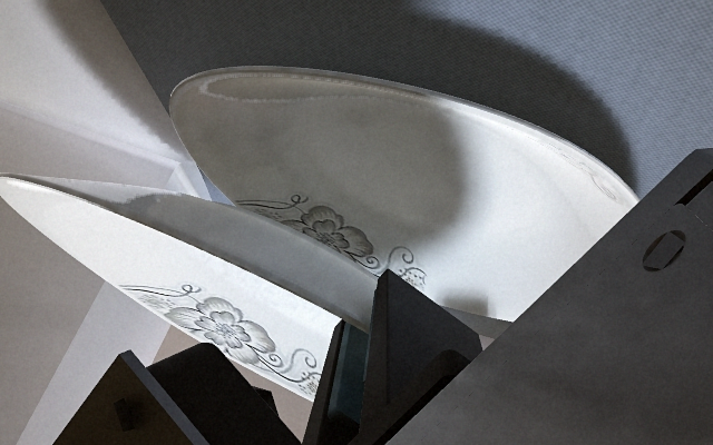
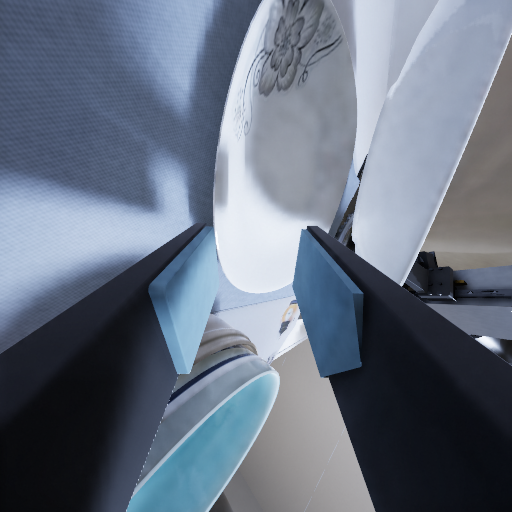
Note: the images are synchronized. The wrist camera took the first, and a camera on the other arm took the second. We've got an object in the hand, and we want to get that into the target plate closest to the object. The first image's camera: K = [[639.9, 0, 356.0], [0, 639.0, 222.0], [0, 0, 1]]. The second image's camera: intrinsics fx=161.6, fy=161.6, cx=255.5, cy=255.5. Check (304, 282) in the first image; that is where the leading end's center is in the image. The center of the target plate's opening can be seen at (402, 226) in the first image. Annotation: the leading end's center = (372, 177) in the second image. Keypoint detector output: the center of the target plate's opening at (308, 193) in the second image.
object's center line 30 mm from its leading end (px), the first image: (268, 347)
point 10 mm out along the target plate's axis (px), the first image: (395, 245)
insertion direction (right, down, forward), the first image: [0.35, -0.87, 0.35]
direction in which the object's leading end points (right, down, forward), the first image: [0.45, -0.82, 0.36]
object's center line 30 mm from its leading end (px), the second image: (419, 176)
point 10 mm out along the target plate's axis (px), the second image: (318, 194)
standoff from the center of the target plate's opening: 43.1 mm
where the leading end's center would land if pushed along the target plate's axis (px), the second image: (324, 175)
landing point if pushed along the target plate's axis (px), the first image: (342, 192)
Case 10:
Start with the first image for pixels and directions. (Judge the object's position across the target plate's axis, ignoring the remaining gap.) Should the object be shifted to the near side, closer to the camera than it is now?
No
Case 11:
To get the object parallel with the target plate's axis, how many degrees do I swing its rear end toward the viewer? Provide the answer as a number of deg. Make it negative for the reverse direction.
-1
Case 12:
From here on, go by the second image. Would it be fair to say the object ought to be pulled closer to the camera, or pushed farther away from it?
pulled
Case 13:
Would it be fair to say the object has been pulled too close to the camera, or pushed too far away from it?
pushed
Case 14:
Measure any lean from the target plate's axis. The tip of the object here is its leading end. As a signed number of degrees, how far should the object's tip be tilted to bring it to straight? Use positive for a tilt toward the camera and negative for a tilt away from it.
-4°
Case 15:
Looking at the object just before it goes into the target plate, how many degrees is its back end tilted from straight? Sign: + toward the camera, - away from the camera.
-4°
